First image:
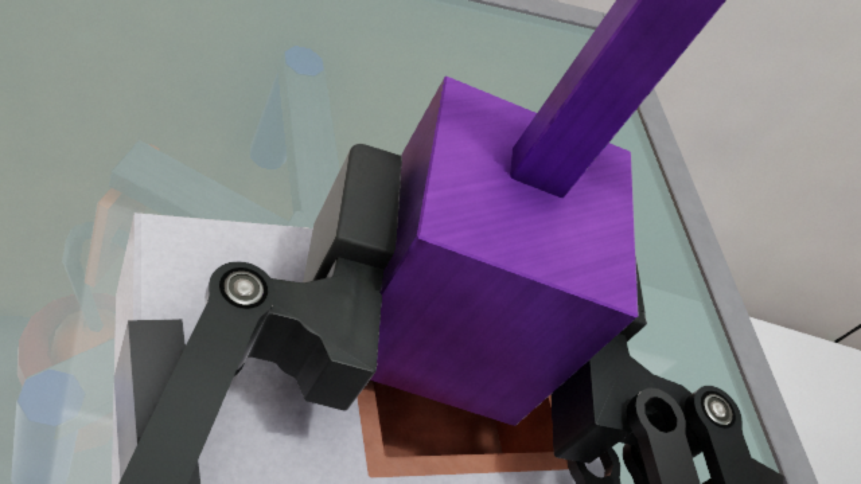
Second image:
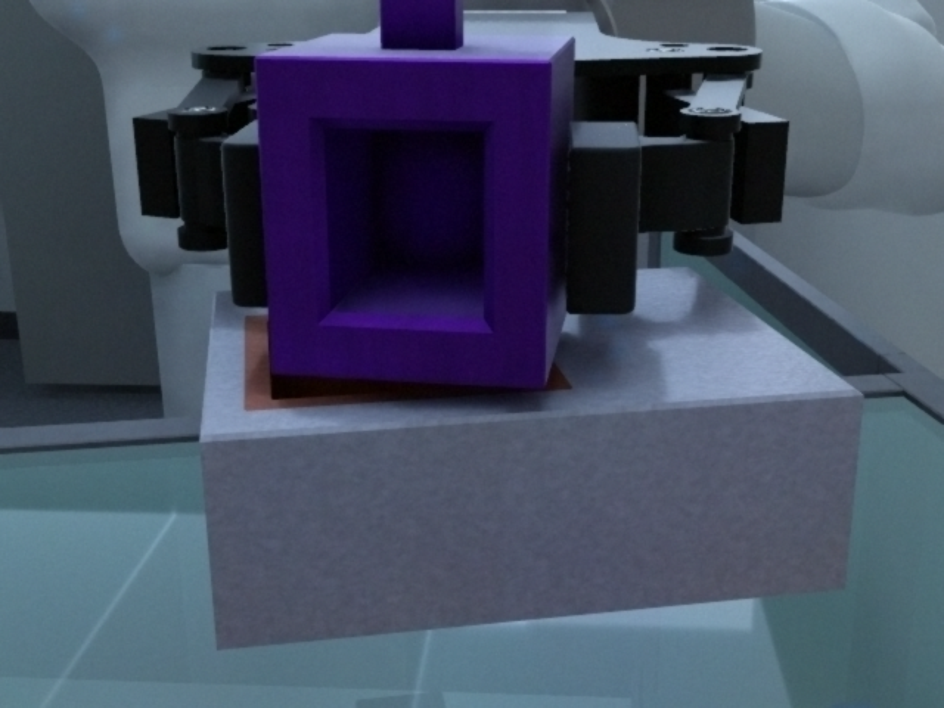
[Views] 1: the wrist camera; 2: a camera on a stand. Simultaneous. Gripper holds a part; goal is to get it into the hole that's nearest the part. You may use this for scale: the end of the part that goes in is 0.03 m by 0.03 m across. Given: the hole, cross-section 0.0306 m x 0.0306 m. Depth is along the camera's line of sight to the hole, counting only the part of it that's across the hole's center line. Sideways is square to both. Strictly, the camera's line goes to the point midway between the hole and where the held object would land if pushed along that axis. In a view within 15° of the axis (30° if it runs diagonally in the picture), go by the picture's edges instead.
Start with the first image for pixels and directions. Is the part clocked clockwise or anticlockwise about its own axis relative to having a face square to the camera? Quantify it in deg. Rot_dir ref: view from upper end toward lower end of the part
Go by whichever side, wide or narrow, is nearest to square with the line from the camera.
24° anticlockwise

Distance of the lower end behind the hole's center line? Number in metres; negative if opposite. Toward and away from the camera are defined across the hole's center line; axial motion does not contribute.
0.0019

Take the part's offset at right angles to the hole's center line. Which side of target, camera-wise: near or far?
Far.

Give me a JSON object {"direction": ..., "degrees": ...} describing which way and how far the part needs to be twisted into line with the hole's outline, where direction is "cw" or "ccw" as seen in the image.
{"direction": "ccw", "degrees": 19}

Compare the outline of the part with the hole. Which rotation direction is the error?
Clockwise

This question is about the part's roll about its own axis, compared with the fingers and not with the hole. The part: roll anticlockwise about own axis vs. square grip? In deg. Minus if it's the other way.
-5

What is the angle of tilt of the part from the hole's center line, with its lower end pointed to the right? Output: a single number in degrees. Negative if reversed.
1
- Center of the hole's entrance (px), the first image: (458, 363)
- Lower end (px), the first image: (437, 317)
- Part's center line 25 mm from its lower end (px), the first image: (506, 227)
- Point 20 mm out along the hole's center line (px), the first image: (515, 300)
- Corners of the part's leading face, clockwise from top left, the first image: (366, 216), (525, 274), (515, 427), (331, 368)
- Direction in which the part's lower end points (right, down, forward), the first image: [-0.38, 0.56, 0.73]
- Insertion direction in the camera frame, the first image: [-0.39, 0.56, 0.74]
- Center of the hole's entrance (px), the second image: (394, 349)
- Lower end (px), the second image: (431, 339)
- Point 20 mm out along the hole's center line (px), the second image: (389, 189)
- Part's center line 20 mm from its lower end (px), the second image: (429, 171)
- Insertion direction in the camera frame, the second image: [0.01, 0.95, 0.32]
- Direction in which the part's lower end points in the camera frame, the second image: [0.00, 0.95, 0.32]
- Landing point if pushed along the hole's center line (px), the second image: (431, 364)
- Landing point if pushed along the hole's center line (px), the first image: (430, 326)

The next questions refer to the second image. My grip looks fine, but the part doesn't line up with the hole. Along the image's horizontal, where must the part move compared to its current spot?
To the left of it.

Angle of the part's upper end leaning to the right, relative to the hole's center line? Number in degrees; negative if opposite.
0
